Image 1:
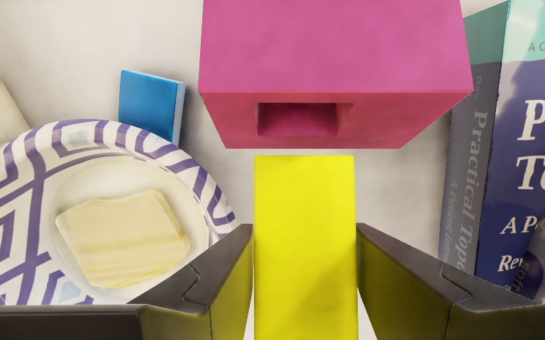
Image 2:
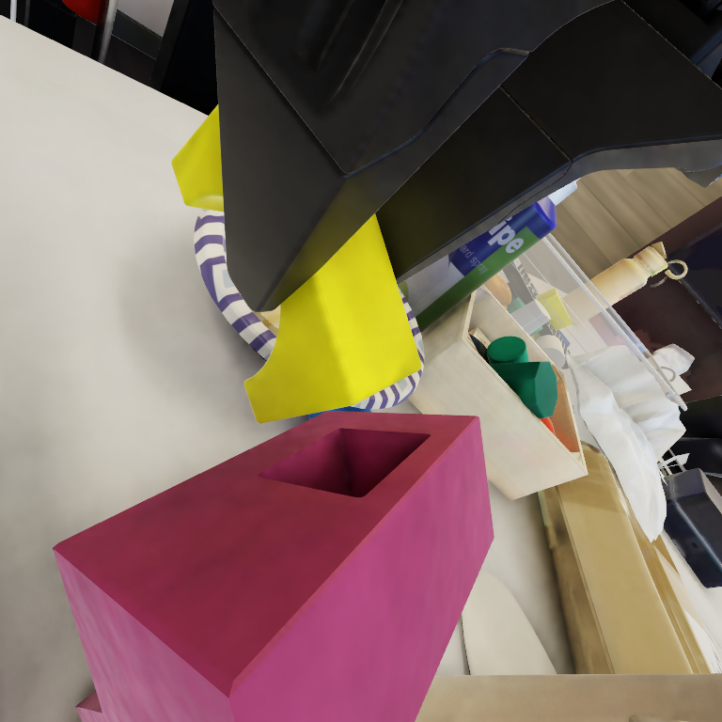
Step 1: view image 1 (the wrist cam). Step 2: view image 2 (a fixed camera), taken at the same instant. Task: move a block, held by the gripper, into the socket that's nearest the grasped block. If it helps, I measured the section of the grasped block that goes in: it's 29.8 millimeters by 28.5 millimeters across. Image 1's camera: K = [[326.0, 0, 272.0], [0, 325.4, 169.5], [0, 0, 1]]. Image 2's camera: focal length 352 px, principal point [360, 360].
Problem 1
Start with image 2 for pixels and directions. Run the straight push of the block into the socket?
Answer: Not yet. Tilt the block's rear end 8 degrees to the right and 6 degrees toward the viewer, pivoting on its leading end. Shift the block 1.5 mm to the left and 1.2 mm away from the viewer. Then guide it straight in.
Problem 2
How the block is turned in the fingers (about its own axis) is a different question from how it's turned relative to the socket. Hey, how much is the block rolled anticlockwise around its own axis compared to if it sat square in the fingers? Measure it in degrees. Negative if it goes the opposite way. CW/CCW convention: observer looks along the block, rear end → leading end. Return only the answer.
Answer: 1
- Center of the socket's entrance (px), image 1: [300, 121]
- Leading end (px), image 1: [301, 159]
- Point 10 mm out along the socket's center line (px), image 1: [300, 148]
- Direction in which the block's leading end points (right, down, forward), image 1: [0.00, -1.00, 0.07]
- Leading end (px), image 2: [343, 396]
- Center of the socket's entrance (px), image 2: [347, 454]
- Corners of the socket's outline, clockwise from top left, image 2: [255, 476], [339, 427], [432, 434], [361, 498]
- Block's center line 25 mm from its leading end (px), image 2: [310, 291]
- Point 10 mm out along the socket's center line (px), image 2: [340, 414]
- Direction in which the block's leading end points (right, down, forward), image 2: [0.30, 0.95, 0.03]
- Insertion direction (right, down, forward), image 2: [0.16, 0.98, 0.13]
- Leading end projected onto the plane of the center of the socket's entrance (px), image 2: [354, 455]
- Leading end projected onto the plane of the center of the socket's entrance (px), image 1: [300, 119]
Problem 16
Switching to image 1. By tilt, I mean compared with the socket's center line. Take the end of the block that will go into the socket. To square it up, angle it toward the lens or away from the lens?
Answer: Away from the lens
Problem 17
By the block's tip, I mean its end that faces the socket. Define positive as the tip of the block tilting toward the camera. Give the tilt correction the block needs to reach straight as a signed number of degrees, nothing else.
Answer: -10
